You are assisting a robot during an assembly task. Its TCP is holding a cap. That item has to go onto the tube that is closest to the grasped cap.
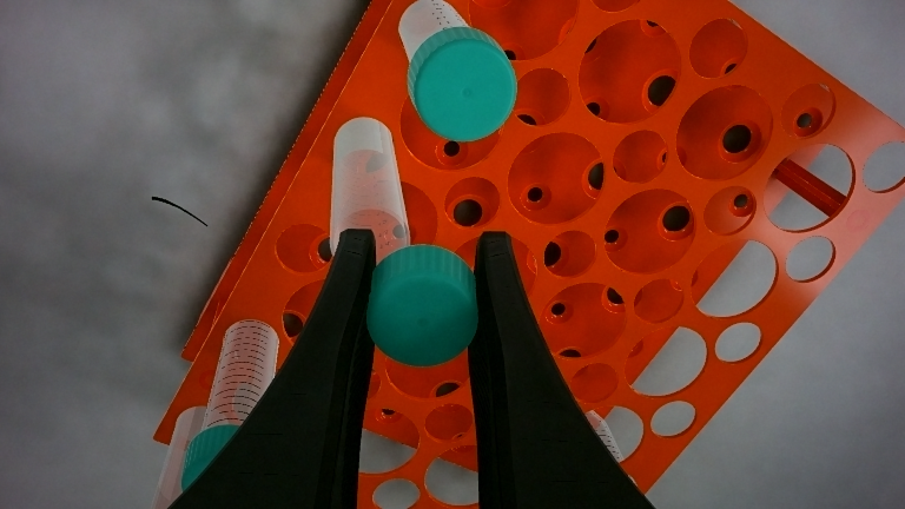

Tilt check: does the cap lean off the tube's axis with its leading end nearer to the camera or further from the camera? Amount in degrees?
further, 2 deg

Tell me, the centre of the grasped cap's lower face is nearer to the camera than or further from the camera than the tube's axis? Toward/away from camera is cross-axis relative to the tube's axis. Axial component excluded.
further

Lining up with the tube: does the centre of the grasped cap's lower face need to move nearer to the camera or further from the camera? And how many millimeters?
nearer, 3.6 mm

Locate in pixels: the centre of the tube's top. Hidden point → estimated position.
[370, 242]

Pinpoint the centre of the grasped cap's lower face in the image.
[422, 294]

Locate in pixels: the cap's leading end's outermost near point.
[417, 243]

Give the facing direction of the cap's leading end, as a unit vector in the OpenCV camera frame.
[-0.03, -0.43, 0.90]

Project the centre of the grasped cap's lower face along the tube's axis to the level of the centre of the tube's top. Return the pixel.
[415, 252]
